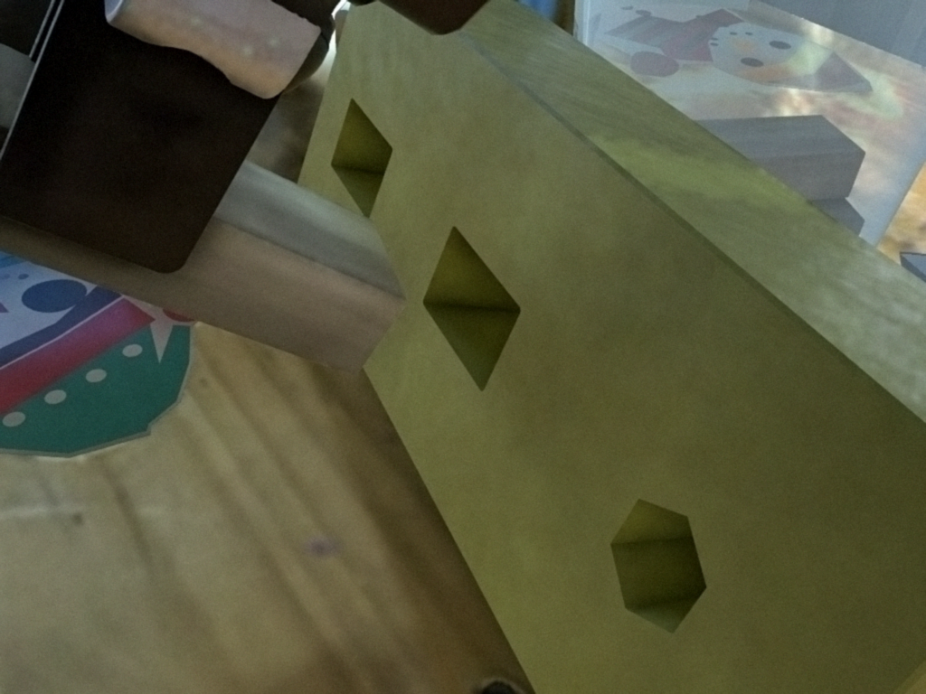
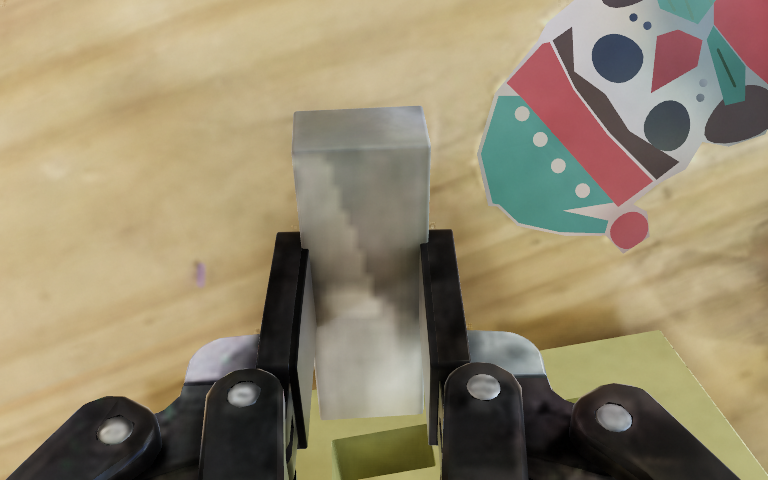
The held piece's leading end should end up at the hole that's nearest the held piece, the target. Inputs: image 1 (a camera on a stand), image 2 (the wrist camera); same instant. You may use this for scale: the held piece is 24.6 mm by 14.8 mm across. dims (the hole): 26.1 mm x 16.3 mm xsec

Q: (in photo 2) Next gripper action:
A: Tilt the held piece's rear end 6° left and 14° away from the camera, pivoting on its leading end. Then guide it straight in.

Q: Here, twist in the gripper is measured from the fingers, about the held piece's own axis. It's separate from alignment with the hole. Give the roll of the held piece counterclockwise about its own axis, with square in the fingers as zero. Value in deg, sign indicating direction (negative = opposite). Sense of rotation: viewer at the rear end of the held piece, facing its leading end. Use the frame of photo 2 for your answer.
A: 3
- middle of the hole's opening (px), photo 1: (467, 305)
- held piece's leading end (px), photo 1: (365, 295)
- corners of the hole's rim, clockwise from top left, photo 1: (453, 224), (521, 309), (482, 393), (422, 302)
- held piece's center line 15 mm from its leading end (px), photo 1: (279, 259)
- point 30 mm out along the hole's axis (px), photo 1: (296, 289)
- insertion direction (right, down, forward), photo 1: [0.84, 0.06, 0.53]
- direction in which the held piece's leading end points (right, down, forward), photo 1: [0.78, 0.32, 0.54]
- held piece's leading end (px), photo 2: (370, 394)
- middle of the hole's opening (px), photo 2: (381, 452)
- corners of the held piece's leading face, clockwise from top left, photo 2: (320, 373), (417, 368), (423, 415), (320, 421)
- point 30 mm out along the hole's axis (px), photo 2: (361, 356)
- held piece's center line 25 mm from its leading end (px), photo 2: (367, 321)
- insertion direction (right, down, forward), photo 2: [0.16, 0.89, 0.43]
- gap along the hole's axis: 18.7 mm
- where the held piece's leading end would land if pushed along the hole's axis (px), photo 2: (382, 452)
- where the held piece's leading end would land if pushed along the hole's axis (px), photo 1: (467, 304)

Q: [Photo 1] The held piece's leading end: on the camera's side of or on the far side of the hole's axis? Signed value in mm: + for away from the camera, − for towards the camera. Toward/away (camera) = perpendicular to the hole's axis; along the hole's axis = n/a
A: 0.1

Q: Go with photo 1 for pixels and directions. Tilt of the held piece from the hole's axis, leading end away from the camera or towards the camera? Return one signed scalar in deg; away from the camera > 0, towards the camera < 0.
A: 1
